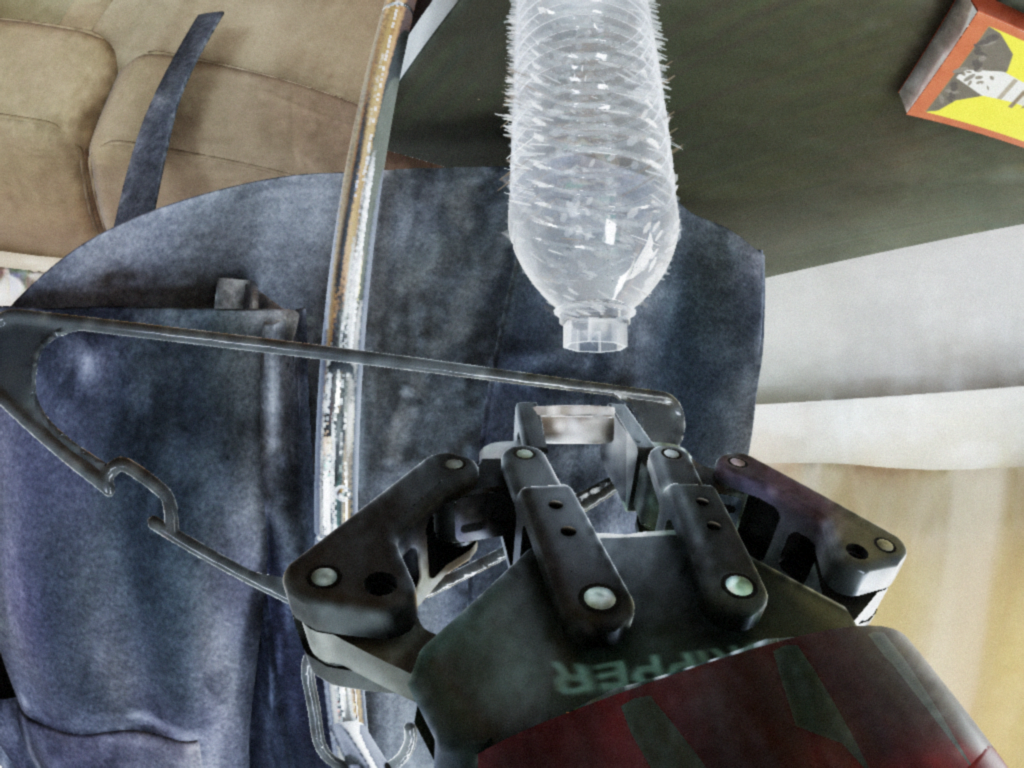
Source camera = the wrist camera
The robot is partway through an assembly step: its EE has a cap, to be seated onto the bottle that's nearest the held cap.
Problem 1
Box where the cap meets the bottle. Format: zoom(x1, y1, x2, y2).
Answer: zoom(450, 290, 660, 500)
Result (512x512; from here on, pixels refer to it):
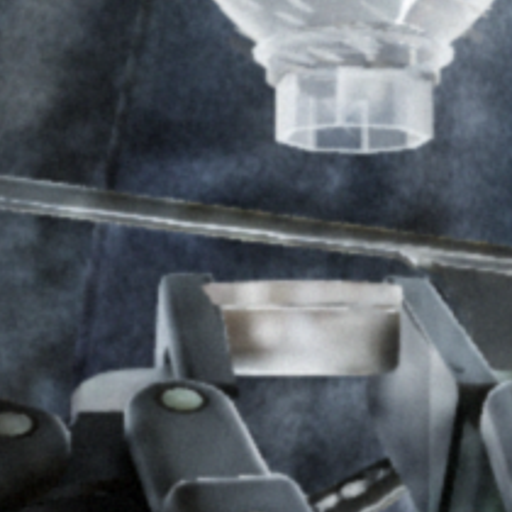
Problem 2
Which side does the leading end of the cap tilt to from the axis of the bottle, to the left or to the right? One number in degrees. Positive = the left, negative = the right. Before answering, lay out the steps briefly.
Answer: Leading end at [300, 287]
10 mm back along its center line: [299, 359]
If it were straight, that would be at [298, 359]
The difference has a component of 1.4 px to the right
At about 7.2 px/mm, that's 1.4 / 7.2 = 0.2 mm
Its rear end leans asin(0.2 / 10) = 1° that way, so its leading end points to the left
So: 1
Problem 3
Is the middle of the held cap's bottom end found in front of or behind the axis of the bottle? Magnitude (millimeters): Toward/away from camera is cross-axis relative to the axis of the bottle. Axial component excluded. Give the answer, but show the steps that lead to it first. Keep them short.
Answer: Leading end at [300, 287], bottle at [353, 139]
Gap along the axis ≈ 21.9 mm
Pushed straight on, it lands at [302, 131]
Its miss has a component of 6.9 px toward the viewer
Scale that way ≈ 1.3 px/mm
Offset = 6.9 / 1.3 = 5.3 mm
So: in front, 5.3 mm
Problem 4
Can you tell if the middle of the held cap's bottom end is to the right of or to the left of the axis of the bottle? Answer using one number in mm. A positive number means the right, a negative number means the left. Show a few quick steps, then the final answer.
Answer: Leading end at [300, 287], bottle at [353, 139]
Gap along the axis ≈ 21.9 mm
Pushed straight on, it lands at [302, 131]
Its miss has a component of 50.9 px to the left
Scale that way ≈ 6.96 px/mm
Offset = 50.9 / 6.96 = 7.3 mm
So: -7.3
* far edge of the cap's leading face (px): [302, 292]
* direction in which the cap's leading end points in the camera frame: [0.01, -0.99, 0.10]
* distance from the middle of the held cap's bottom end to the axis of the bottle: 9.0 mm
